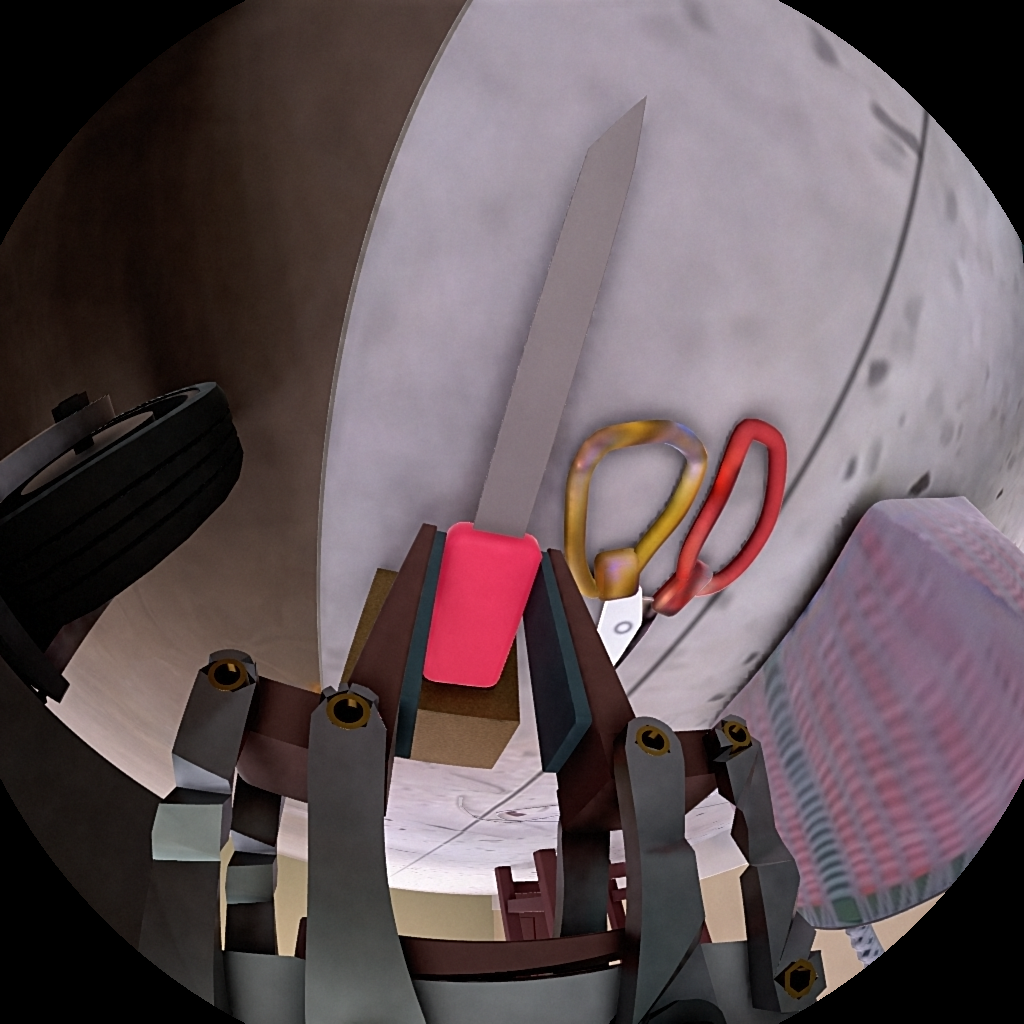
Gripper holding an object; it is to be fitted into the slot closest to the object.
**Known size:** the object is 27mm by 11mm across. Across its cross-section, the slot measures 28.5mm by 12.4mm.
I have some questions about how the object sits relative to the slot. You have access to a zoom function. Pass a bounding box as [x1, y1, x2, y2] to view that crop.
[250, 460, 600, 810]
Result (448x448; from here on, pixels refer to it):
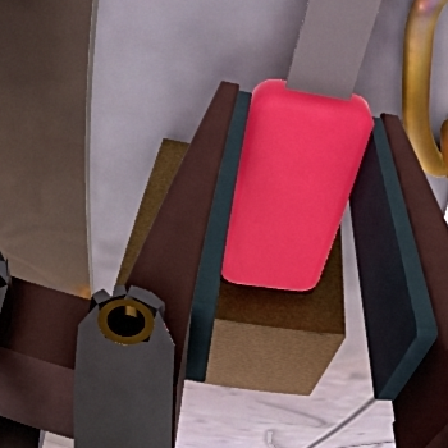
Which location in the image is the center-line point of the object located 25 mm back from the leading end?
(284, 210)
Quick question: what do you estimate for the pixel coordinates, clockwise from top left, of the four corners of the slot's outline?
(221, 247), (315, 262), (315, 296), (216, 281)
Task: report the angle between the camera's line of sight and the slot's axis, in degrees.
34
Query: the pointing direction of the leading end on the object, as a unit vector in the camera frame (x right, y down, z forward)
[-0.26, 0.89, 0.38]
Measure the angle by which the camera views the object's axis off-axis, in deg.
43
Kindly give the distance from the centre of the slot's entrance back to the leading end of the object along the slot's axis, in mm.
7.4
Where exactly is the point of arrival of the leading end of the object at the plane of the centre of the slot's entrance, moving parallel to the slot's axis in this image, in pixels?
(262, 289)
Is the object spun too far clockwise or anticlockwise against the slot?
anticlockwise
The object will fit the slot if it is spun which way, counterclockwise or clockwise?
clockwise
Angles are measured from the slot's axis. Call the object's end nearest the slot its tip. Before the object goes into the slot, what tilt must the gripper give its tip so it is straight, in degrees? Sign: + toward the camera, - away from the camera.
-9°
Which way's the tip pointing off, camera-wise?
Toward the camera.
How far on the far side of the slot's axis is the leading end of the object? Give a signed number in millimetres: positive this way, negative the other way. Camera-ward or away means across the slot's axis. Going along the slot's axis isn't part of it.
-6.5
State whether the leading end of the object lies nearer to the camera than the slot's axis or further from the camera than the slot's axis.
Nearer
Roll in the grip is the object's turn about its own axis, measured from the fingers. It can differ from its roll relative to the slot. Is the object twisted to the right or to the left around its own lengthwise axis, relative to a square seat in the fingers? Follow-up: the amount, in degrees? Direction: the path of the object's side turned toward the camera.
3° right
